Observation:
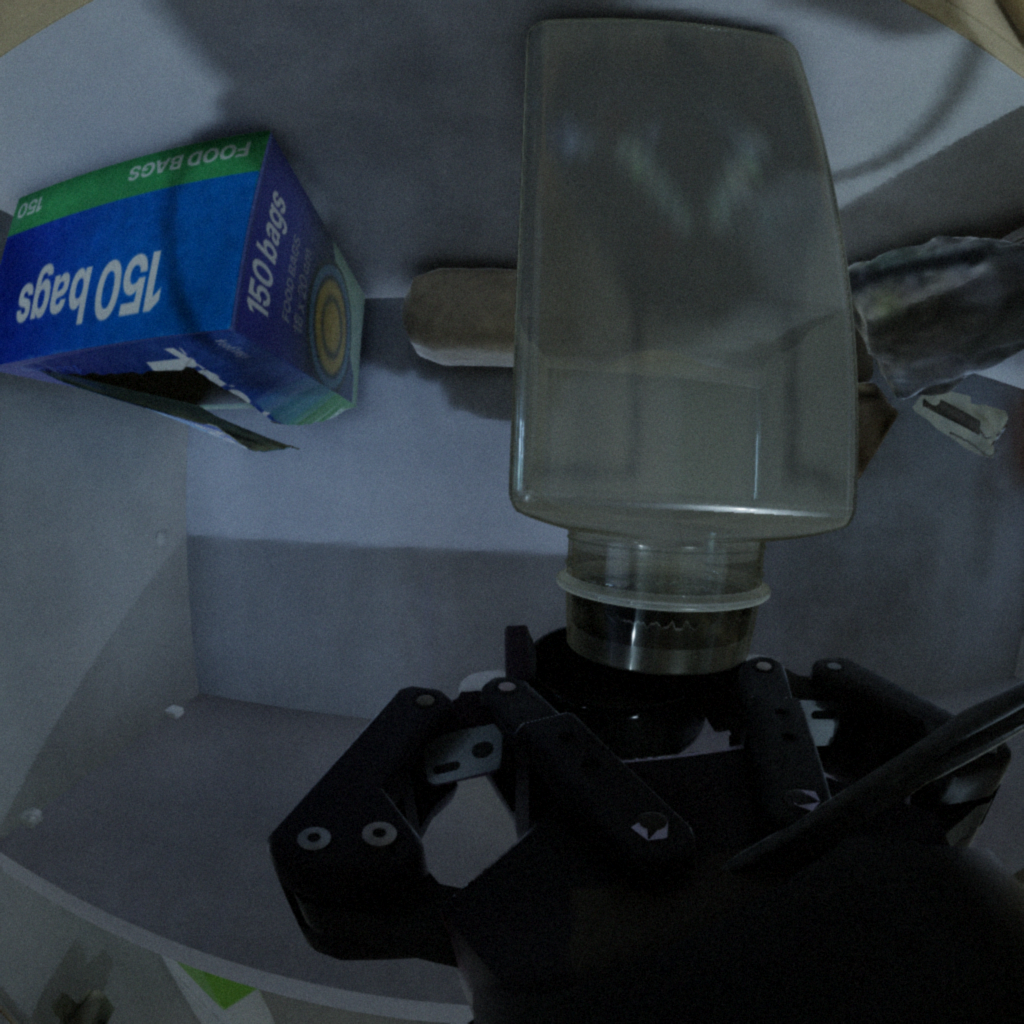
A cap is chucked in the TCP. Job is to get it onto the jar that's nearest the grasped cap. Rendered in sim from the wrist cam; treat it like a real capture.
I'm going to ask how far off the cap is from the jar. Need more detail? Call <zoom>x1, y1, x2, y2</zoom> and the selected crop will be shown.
<zoom>440, 460, 870, 890</zoom>
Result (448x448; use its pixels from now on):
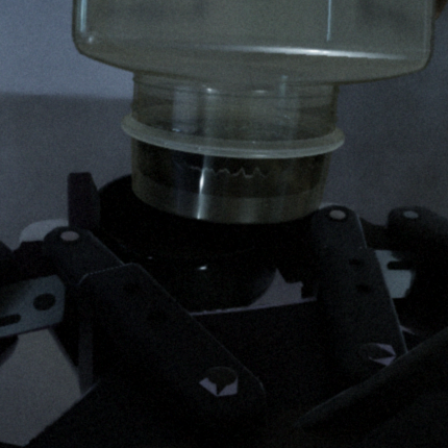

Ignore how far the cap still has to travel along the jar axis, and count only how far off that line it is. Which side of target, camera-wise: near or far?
Far.

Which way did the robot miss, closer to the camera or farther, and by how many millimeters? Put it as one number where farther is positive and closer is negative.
+10.3 mm

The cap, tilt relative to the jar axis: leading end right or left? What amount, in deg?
0°

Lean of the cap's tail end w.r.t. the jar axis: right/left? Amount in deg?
0°

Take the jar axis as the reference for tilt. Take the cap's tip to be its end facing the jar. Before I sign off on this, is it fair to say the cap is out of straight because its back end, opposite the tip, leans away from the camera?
Yes

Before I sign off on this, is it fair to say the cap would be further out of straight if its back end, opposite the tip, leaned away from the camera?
Yes

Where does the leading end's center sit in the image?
(187,206)

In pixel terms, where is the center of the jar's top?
(227,190)

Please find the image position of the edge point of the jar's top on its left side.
(131,182)

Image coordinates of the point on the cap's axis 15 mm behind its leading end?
(183,251)

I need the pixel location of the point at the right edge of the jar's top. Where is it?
(321,195)

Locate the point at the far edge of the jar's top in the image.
(226,166)

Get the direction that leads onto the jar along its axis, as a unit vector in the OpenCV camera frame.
[0.04, -1.00, -0.06]

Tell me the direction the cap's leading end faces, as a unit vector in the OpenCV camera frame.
[-0.01, -0.98, -0.20]

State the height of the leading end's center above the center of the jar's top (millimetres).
8.6 mm

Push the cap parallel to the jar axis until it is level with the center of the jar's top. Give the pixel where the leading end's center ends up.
(189,176)

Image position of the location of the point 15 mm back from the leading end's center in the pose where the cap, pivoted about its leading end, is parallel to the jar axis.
(182,255)
